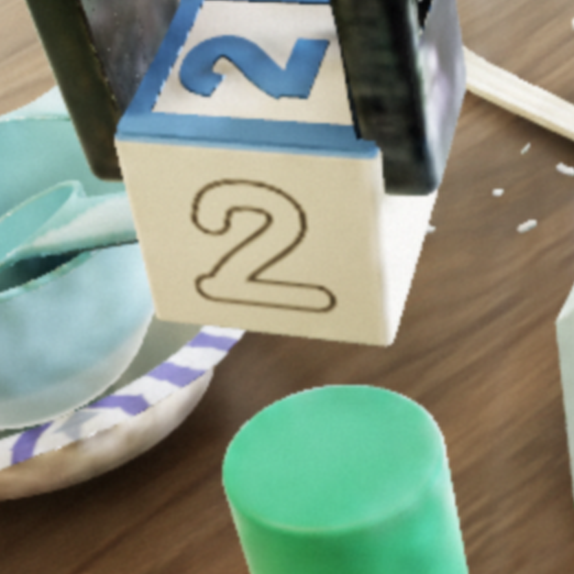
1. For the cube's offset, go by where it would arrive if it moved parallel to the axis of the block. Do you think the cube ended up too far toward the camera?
No

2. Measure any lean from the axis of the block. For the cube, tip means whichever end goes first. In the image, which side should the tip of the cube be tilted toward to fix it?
Right

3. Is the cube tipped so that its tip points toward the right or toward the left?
Its tip points toward the left.

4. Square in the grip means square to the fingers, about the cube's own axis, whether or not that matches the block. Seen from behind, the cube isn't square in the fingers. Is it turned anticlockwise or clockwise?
anticlockwise

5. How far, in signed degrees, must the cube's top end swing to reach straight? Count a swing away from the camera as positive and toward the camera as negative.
+9.3°
